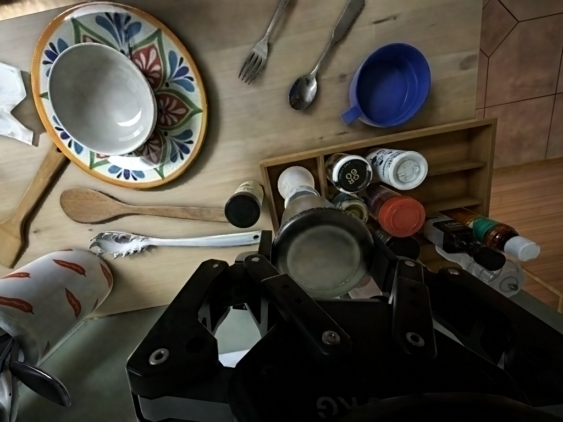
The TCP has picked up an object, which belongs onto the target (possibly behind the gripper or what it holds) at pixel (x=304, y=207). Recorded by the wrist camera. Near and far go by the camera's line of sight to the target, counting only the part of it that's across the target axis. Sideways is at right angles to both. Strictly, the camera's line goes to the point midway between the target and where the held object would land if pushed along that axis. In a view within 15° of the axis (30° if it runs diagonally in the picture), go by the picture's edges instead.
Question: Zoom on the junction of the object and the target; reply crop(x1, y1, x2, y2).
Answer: crop(250, 150, 400, 300)
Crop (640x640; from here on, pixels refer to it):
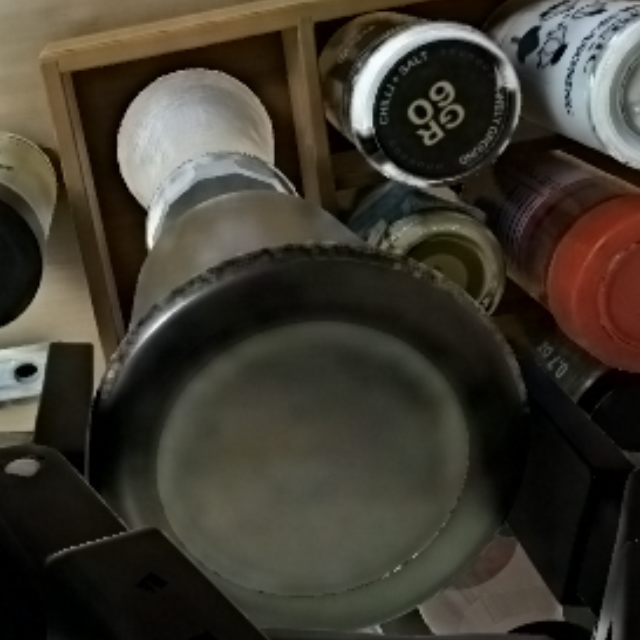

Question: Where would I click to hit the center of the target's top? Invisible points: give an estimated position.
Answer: (230, 243)

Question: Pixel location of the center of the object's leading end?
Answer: (252, 303)

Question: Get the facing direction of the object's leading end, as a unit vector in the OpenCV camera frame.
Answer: [-0.02, -0.32, 0.95]

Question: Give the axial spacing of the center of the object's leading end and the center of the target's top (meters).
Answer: 0.080 m

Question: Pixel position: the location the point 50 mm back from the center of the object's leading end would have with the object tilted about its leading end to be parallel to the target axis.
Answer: (293, 415)

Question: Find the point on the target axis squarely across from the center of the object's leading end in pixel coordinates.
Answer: (270, 354)

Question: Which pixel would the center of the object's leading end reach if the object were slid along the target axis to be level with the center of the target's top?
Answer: (216, 205)

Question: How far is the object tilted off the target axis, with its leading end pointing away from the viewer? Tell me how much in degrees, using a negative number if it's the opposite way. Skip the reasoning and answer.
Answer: -1

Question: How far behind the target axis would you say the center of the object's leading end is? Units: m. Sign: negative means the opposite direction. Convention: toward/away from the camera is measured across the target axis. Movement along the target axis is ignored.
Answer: -0.012
